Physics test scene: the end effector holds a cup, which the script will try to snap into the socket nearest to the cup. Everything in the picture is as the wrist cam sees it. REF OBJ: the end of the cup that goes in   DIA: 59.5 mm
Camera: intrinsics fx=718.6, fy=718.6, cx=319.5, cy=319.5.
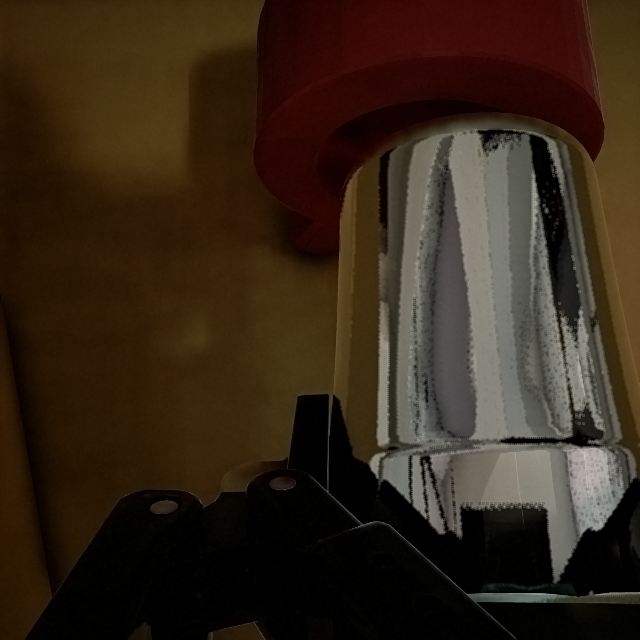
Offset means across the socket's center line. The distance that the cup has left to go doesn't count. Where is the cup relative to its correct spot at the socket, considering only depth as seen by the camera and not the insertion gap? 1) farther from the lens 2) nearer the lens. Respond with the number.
2
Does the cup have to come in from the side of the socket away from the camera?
No
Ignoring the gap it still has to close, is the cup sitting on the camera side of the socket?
Yes
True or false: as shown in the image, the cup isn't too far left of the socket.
True
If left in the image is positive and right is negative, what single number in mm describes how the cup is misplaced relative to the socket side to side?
-10 mm
